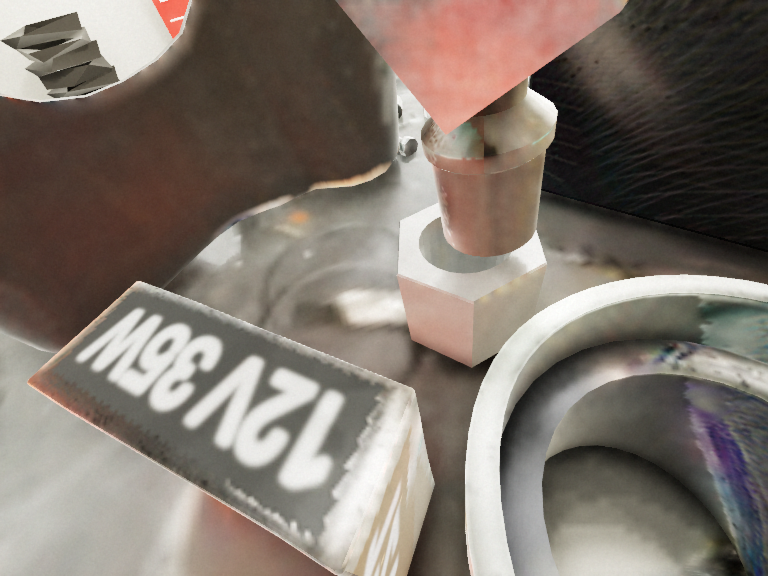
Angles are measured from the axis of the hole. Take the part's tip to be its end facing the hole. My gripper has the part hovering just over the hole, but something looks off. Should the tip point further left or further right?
Further left.

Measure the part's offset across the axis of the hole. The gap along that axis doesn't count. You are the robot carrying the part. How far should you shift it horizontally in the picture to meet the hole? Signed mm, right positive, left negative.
-5.2 mm

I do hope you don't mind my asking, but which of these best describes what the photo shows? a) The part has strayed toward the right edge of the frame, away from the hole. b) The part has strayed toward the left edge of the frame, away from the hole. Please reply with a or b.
a

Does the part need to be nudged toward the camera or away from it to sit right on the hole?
Away from it
